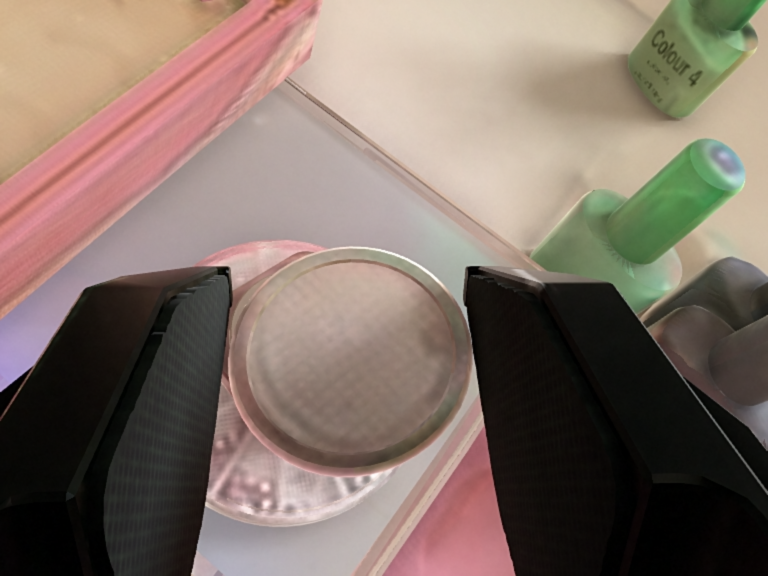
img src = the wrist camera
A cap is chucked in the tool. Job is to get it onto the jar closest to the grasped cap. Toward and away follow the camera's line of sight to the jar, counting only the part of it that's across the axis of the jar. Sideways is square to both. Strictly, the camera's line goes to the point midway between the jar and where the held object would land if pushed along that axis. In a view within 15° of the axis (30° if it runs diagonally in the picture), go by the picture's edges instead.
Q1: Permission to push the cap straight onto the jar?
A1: No. Swing the cap's upper end 7° right and 9° away from the camera, pivoting on its leading end. Shift the cap 9 mm left and 15 mm away from the camera. Then push it straight on.
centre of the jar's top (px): [302, 328]
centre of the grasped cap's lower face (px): [351, 364]
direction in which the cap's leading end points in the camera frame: [-0.07, 0.34, 0.94]
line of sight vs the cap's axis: 14°
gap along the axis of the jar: 30 mm
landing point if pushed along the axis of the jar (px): [315, 422]
